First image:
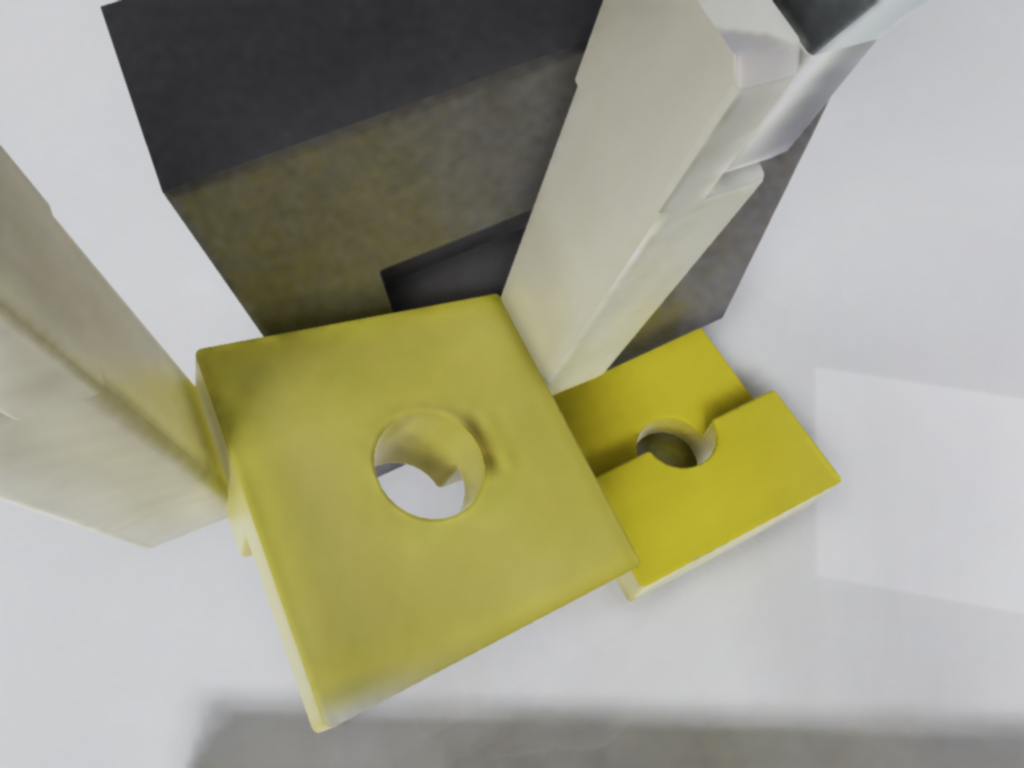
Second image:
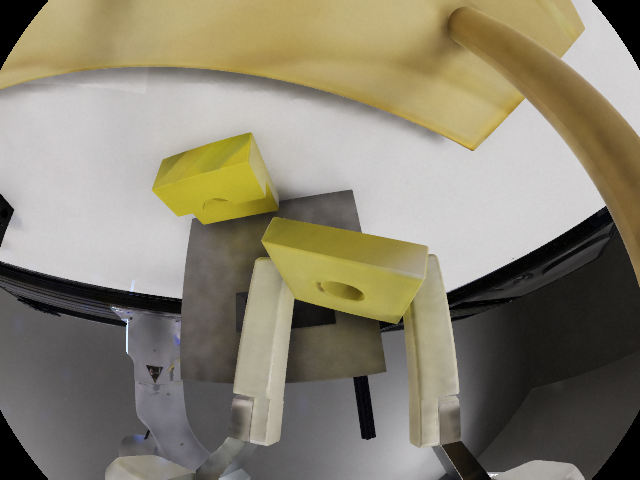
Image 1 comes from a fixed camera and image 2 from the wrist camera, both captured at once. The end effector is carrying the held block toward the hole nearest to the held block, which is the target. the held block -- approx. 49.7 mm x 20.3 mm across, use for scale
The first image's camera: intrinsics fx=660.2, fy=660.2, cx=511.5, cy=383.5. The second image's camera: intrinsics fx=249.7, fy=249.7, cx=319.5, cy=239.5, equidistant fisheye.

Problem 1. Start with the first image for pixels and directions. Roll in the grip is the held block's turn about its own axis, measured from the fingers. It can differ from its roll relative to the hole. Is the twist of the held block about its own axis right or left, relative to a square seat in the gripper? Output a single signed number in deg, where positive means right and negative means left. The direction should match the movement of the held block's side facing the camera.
16
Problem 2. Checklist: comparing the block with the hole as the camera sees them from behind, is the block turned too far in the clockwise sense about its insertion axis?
Yes
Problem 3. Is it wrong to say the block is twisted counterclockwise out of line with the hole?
Yes
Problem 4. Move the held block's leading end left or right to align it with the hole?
right
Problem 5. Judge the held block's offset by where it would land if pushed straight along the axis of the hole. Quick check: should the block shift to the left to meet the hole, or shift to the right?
It should shift to the right.
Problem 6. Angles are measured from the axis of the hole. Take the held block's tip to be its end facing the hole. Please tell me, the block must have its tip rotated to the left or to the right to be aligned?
To the left.
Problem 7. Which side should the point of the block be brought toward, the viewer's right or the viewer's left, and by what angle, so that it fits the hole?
The viewer's left, 2°
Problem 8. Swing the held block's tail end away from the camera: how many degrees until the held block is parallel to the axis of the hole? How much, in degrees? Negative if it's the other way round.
-7
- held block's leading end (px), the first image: [353, 350]
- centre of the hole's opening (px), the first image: [527, 253]
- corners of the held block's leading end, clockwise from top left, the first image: [193, 348], [498, 291], [461, 351], [193, 415]
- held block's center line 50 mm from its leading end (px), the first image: [479, 640]
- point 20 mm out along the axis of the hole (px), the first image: [583, 341]
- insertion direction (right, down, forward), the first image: [-0.44, -0.80, 0.41]
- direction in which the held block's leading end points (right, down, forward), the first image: [-0.44, -0.85, 0.30]
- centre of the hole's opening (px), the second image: [282, 308]
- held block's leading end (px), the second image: [350, 292]
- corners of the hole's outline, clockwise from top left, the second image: [235, 292], [330, 281], [336, 323], [236, 332]
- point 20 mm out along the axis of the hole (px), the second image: [270, 298]
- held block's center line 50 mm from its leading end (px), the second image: [347, 230]
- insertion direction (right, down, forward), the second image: [0.12, 0.45, 0.89]
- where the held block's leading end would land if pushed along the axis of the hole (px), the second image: [350, 294]
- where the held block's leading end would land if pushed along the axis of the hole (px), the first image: [347, 337]
